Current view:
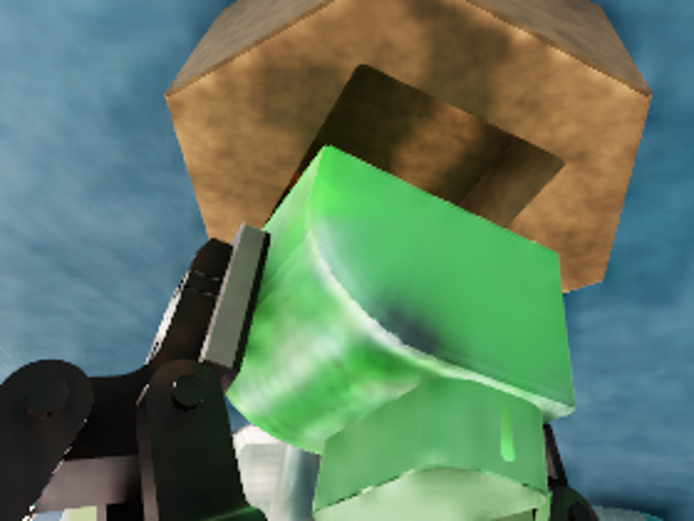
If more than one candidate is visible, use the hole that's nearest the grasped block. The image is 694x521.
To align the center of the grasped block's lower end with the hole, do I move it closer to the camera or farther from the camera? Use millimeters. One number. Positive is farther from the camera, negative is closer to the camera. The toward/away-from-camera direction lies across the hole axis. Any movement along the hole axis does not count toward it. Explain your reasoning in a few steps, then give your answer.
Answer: Leading end at (378, 264), hole at (404, 197)
Gap along the axis ≈ 21.6 mm
Pushed straight in, it lands at (383, 203)
Its miss has a component of 7.5 px farther from the camera
Scale that way ≈ 2.51 px/mm
Offset = 7.5 / 2.51 = 3.0 mm
So: -3.0

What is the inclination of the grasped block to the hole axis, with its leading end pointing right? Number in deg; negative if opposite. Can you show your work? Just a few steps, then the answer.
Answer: Leading end at (378, 264)
30 mm back along its center line: (361, 386)
If it were straight, that would be at (368, 378)
The difference has a component of 7.2 px left
At about 4.64 px/mm, that's 7.2 / 4.64 = 1.6 mm
Its rear end leans asin(1.6 / 30) = 3° that way, so its leading end points right
So: 3

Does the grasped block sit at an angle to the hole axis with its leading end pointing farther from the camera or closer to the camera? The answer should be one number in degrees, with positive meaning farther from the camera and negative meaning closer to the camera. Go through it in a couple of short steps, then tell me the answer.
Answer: If it were straight, the grasped block would be seen about 51° from end-on
It's seen about 58° from end-on
Its rear end leans 58 - 51 = 7° farther from the camera, so its leading end points closer to the camera
So: -7

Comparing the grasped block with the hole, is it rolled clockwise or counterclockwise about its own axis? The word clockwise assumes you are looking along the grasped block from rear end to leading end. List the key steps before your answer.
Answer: Across its leading end, its midline runs from (268, 218) to (476, 305)
Matched to the hole, that would run from (266, 221) to (479, 303)
So it's rolled about 3° clockwise
So: clockwise

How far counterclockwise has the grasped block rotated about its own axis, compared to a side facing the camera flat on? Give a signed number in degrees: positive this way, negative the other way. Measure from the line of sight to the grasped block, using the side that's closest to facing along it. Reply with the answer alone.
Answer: -25
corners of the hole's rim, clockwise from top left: (359, 61), (569, 161), (438, 298), (260, 229)
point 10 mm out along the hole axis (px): (403, 224)
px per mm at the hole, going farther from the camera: 2.5
